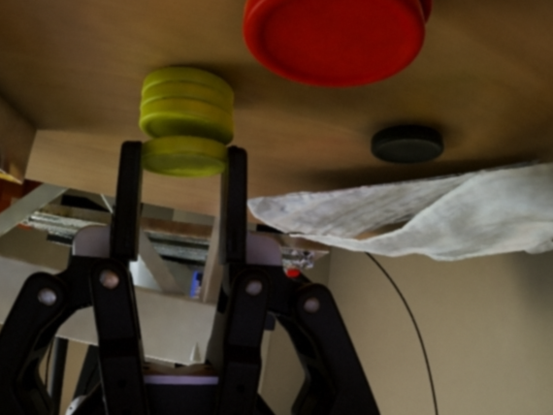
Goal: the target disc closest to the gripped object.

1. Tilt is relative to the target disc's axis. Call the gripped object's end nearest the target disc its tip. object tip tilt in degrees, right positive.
-7
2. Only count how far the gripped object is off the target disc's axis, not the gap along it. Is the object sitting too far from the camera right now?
Yes
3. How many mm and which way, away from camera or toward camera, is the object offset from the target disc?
6 mm away from the camera.
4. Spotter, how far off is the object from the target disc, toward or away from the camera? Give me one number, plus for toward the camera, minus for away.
-6 mm
